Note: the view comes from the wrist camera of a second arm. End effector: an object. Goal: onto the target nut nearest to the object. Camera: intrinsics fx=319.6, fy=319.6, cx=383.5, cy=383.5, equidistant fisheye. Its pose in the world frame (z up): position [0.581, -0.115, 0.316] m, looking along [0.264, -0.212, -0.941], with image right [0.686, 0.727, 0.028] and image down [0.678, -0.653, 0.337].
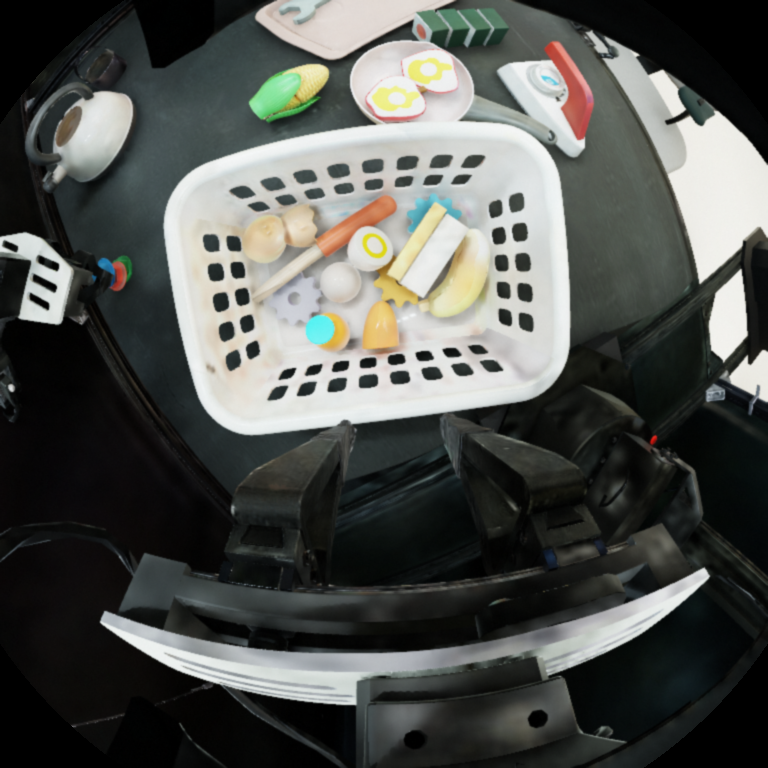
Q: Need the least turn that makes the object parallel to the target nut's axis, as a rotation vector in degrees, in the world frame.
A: [-15, -7, 0]
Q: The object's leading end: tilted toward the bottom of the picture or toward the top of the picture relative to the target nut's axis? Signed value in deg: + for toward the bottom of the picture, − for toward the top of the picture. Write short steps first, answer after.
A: Leading end at (106, 272)
10 mm back along its center line: (100, 275)
If it were straight, that would be at (100, 273)
The difference has a component of 2.5 px toward the bottom of the picture
At about 0.92 px/mm, that's 2.5 / 0.92 = 2.7 mm
Its rear end leans asin(2.7 / 10) = 16° that way, so its leading end points toward the top of the picture
So: -16
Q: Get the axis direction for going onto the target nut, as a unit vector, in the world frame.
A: [0.00, 0.00, -1.00]
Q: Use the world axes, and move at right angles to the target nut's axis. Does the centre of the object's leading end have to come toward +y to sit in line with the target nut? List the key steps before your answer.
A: Move toward the bottom of the picture ≈ 5.4 mm, along [0.65, -0.76, 0.00]
Move further from the camera ≈ 2.3 mm, along [-0.76, -0.65, 0.00]
y: 5.4 × -0.76 + 2.3 × -0.65 = -5.6 mm
So: No
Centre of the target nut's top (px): (110, 277)
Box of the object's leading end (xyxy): [97, 257, 115, 287]
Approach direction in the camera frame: [-0.03, -0.34, 0.94]
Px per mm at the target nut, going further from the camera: 0.5
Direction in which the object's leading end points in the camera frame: [0.08, -0.57, 0.82]
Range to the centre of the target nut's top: 41.1 cm
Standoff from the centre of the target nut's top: 8.7 mm
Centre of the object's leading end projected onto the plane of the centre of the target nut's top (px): (111, 272)
